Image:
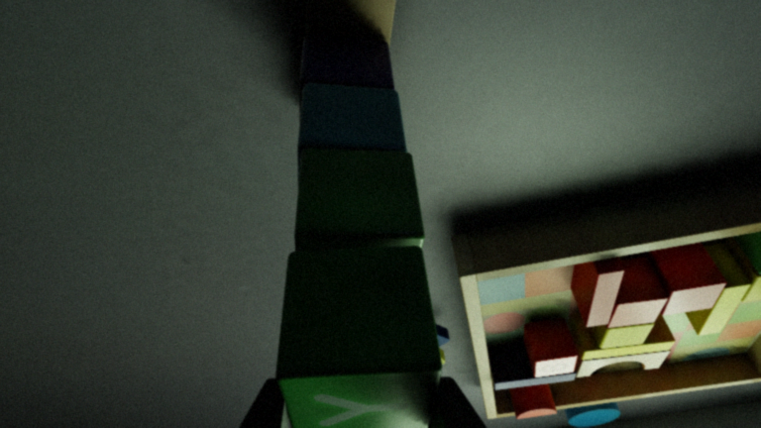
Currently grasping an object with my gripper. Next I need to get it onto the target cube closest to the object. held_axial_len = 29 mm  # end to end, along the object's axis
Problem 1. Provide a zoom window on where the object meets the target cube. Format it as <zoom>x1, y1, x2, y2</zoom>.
<zoom>250, 168, 510, 428</zoom>
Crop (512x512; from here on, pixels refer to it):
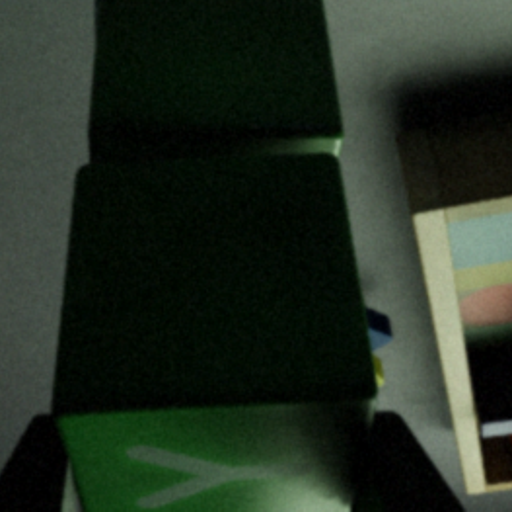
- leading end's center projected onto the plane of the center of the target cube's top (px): (211, 208)
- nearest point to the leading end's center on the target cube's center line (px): (212, 233)
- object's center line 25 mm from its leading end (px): (219, 434)
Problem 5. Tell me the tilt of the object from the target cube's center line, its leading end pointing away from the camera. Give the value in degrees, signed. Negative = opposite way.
+4.3
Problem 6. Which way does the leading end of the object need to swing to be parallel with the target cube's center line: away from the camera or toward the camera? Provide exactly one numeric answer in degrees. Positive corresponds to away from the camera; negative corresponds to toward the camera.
-4.3
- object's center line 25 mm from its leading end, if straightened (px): (218, 442)
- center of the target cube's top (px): (211, 207)
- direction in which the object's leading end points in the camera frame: [-0.06, -0.69, 0.72]
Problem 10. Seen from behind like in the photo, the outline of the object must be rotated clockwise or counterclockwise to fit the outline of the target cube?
clockwise
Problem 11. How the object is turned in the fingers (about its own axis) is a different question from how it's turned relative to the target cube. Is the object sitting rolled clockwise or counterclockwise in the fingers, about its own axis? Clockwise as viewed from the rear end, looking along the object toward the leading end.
counterclockwise
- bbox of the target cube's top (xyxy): [85, 128, 348, 270]
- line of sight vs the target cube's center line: 54.9°
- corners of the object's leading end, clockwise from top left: (73, 159), (339, 146), (326, 298), (104, 310)
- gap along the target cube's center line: 3.9 mm
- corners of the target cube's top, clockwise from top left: (85, 128), (348, 132), (313, 270), (94, 270)
